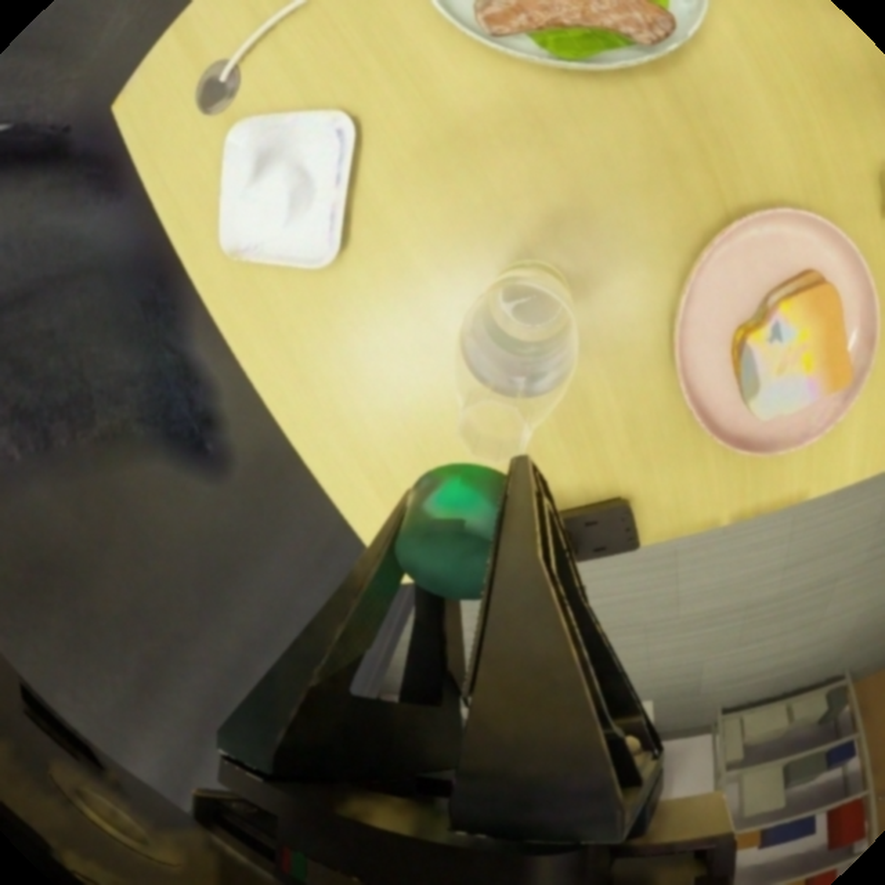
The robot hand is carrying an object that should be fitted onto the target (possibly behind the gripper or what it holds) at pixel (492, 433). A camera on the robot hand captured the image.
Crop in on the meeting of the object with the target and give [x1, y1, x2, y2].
[330, 360, 580, 610]
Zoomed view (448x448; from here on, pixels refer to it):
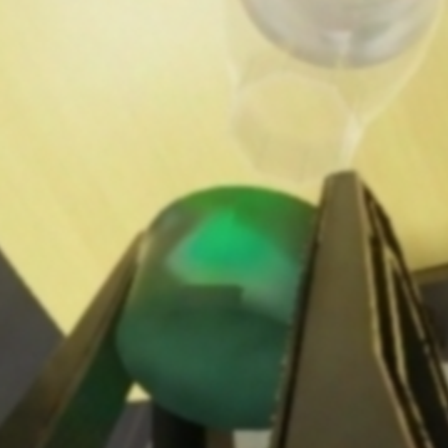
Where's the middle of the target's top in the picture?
[290, 132]
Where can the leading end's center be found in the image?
[250, 270]
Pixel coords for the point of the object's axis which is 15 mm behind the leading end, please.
[234, 353]
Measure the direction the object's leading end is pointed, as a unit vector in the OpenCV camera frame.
[0.18, -0.60, 0.78]
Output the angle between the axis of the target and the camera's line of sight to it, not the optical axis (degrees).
32.2°
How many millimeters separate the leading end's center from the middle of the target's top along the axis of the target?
34.6 mm
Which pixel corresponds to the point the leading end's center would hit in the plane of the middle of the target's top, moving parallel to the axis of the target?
[289, 144]
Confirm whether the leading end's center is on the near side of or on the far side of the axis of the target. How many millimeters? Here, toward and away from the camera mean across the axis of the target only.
far side, 2.4 mm
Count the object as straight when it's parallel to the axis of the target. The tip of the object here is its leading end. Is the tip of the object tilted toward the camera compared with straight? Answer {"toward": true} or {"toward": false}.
{"toward": true}
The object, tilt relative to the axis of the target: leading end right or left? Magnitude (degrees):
left, 5.1°
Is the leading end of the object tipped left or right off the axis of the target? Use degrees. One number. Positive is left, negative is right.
5.1
